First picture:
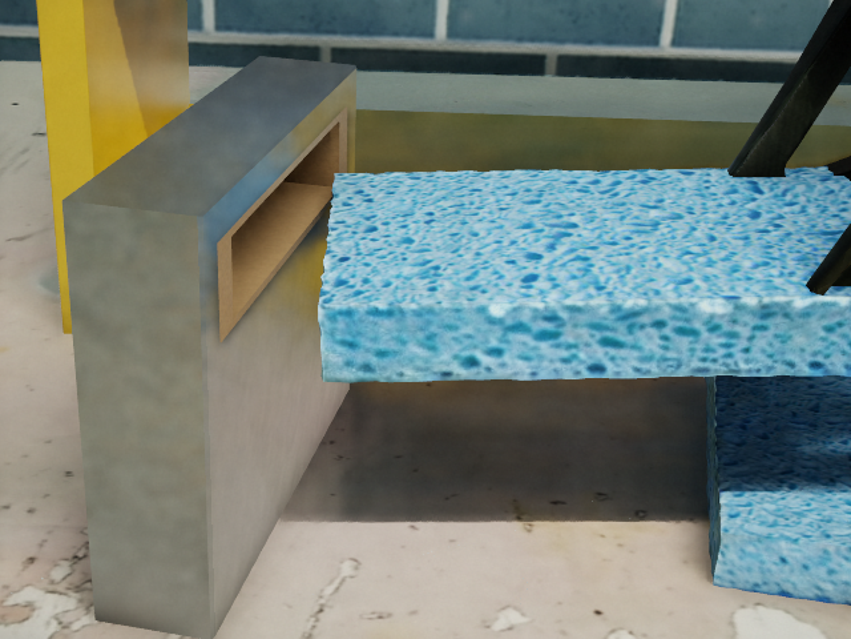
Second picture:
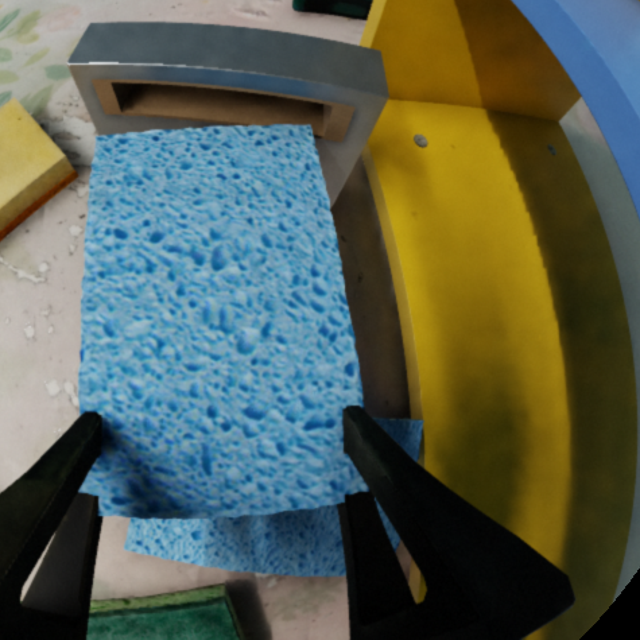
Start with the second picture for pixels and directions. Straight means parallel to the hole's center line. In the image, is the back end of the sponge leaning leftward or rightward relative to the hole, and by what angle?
Rightward, 13°
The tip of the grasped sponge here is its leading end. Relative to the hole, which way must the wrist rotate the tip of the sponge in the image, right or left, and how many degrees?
Right, 13 degrees
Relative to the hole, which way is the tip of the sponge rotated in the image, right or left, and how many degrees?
Left, 13 degrees
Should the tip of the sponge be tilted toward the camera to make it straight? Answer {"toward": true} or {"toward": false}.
{"toward": true}
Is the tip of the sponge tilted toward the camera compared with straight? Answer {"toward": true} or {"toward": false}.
{"toward": false}
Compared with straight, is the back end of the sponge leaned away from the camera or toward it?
Toward the camera
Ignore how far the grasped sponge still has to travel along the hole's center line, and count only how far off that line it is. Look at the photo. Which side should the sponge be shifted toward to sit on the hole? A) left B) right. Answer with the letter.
B
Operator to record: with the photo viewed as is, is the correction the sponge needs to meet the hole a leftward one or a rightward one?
Rightward
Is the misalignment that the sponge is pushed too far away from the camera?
Yes
